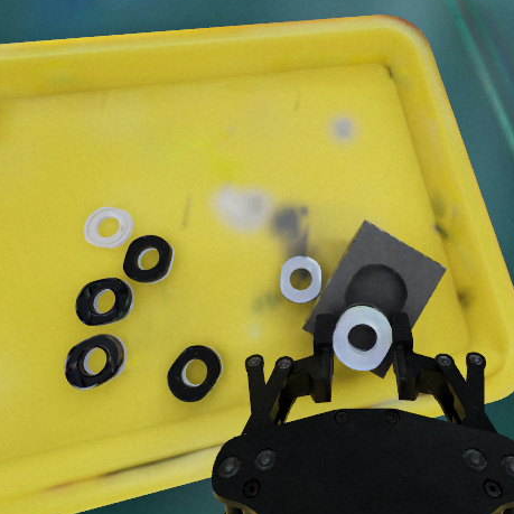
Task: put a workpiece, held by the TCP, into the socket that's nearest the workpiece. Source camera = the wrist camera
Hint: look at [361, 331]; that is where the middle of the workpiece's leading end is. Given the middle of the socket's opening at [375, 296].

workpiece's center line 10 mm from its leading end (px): [362, 339]
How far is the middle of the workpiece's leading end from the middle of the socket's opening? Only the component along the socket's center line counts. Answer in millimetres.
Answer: Unclear from nearly end-on: roughly 0 to 18 mm. A look from the side would settle it.
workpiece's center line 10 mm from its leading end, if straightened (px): [362, 339]
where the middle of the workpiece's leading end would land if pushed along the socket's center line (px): [361, 328]
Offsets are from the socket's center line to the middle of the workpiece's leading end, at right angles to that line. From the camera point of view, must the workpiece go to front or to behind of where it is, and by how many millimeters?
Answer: To front, 15 mm
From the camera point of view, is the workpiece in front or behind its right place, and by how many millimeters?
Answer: Behind, 15 mm
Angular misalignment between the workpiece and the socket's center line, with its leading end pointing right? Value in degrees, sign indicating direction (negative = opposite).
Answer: -1
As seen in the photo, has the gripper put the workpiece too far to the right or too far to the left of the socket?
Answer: It has put it too far to the left.
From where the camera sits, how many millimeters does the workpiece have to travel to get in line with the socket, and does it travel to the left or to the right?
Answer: 8 mm, to the right
